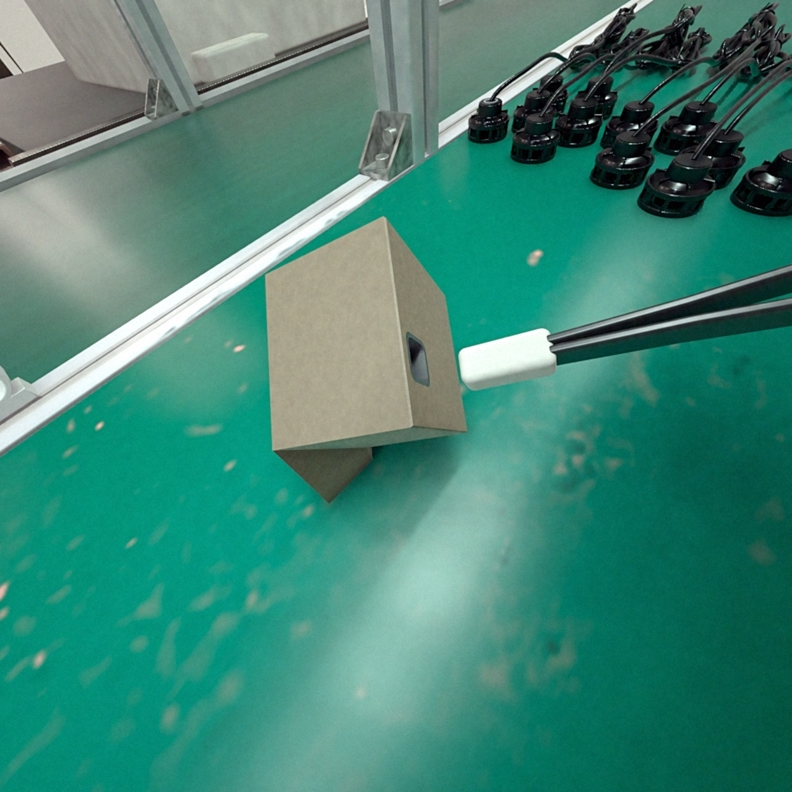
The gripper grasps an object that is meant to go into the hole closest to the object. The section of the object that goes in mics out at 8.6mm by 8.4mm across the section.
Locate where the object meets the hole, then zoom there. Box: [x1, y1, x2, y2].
[350, 190, 630, 470]
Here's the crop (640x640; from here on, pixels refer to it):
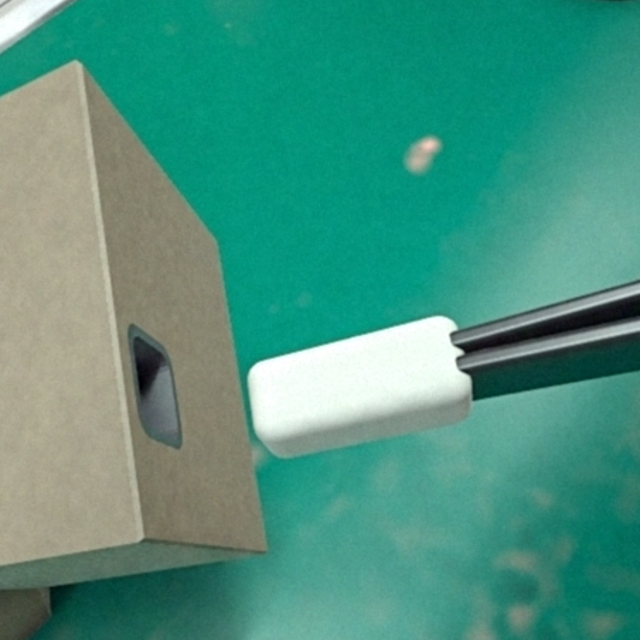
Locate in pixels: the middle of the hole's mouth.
(156, 388)
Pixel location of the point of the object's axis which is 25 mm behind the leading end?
(541, 349)
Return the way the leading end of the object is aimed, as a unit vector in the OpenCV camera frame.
[-0.89, 0.19, 0.41]
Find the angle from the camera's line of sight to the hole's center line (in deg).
71 degrees
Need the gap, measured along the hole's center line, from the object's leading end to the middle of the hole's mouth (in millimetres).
11.2 mm
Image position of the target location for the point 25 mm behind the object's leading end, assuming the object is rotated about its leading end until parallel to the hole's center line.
(541, 348)
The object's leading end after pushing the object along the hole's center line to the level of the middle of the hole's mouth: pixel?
(156, 438)
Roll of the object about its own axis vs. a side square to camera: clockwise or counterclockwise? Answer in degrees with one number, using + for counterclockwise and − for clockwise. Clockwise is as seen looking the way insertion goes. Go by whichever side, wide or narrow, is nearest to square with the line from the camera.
-22
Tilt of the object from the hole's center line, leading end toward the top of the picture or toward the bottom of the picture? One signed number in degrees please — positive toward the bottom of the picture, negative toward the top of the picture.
0
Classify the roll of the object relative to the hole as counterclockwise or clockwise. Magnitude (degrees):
clockwise, 8 degrees
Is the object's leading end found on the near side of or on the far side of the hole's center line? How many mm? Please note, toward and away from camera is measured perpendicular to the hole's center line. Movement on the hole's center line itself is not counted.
near side, 3.9 mm
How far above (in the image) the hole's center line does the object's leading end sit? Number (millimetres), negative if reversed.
-5.2
